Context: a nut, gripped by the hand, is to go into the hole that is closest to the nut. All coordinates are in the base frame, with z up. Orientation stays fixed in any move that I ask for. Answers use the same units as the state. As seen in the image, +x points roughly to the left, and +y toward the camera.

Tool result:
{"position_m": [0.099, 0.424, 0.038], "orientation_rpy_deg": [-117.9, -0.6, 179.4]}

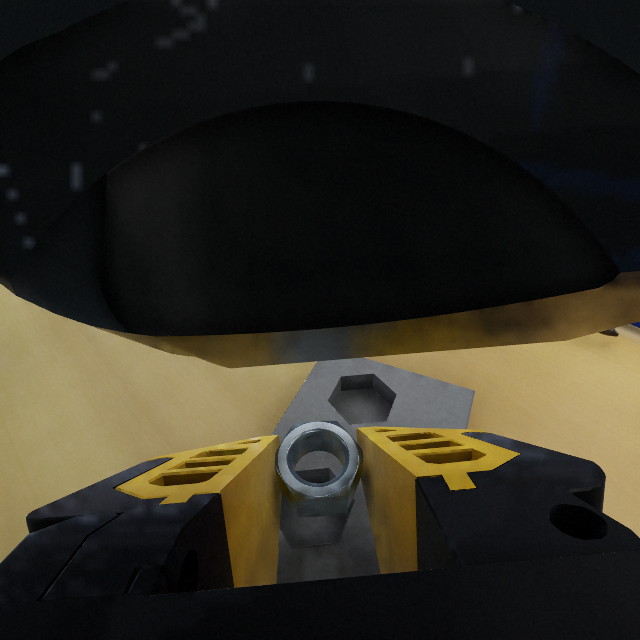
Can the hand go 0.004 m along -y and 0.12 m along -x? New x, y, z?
[-0.021, 0.420, 0.038]

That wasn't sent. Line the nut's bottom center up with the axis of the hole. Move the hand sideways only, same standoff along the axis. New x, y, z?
[0.102, 0.424, 0.038]

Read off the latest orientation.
[-117.9, -0.6, 179.4]
